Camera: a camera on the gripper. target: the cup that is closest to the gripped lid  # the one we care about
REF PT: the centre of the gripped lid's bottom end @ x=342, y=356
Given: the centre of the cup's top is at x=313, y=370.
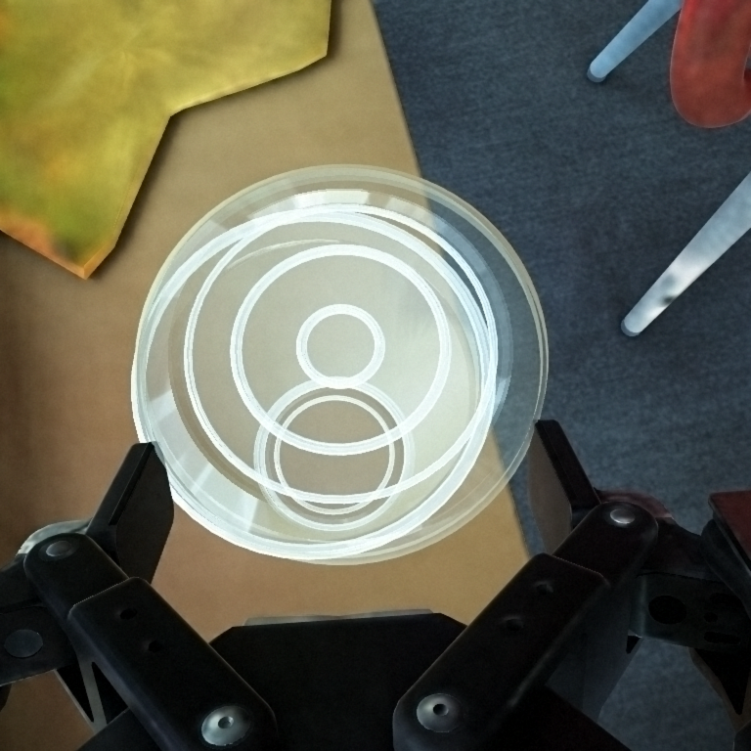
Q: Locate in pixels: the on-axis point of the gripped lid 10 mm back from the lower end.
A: x=340, y=343
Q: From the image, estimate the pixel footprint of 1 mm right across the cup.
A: 3.9
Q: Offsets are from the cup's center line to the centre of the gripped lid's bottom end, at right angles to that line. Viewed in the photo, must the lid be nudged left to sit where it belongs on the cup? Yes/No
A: Yes
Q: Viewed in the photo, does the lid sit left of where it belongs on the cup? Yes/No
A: No
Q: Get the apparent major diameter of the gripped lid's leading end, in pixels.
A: 407 px
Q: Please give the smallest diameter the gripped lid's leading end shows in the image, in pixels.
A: 387 px
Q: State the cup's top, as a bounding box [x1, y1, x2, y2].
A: [130, 206, 496, 558]
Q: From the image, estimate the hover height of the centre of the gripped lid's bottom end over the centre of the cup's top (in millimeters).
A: 13.0 mm
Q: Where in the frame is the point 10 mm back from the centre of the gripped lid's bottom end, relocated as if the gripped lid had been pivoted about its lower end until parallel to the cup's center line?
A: x=341, y=342
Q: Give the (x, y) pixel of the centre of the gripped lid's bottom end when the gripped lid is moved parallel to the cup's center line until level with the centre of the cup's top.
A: x=344, y=371
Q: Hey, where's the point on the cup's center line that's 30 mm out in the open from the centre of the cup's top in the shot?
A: x=303, y=331
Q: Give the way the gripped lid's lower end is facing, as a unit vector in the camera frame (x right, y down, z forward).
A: [0.01, 0.27, 0.96]
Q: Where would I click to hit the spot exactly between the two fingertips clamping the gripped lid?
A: x=348, y=440
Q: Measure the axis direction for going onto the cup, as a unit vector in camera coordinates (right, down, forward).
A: [0.00, 0.28, 0.96]
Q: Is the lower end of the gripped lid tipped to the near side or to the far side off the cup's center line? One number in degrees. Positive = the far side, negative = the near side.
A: 0
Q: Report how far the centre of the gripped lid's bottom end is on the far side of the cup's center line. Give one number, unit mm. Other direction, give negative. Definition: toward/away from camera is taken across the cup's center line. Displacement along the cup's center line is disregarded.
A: -1.8
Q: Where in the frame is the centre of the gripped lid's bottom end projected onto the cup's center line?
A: x=309, y=355
